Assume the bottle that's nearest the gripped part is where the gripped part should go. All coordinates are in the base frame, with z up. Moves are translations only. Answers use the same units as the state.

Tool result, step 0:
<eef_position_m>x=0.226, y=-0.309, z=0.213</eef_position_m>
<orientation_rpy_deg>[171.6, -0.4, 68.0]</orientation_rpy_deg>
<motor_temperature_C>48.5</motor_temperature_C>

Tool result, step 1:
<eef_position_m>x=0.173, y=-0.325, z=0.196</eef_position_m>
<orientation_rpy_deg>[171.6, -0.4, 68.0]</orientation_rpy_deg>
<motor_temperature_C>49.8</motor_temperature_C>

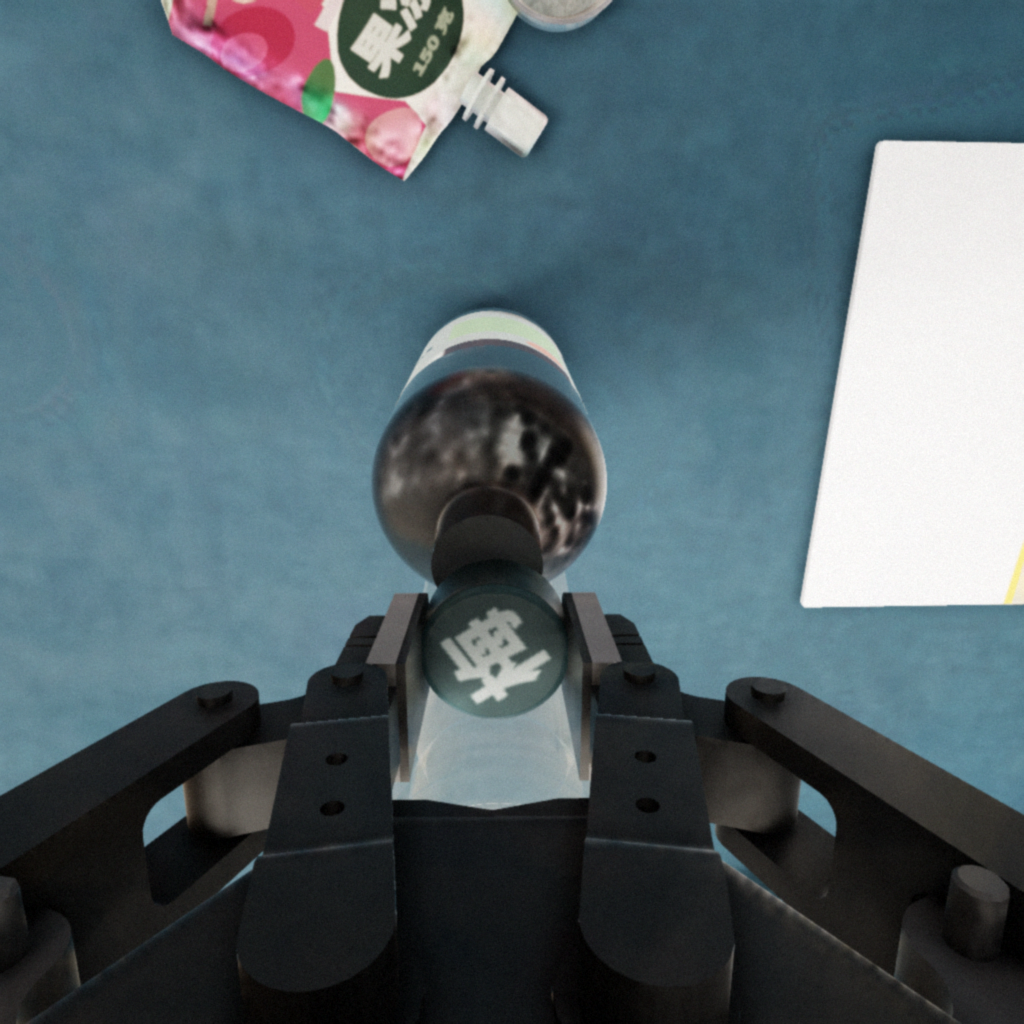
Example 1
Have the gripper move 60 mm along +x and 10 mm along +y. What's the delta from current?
x=0.060, y=0.010, z=0.000
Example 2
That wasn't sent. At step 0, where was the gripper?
x=0.226, y=-0.309, z=0.213
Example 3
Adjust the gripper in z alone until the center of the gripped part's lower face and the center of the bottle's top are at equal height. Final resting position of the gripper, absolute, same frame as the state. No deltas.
x=0.173, y=-0.325, z=0.192
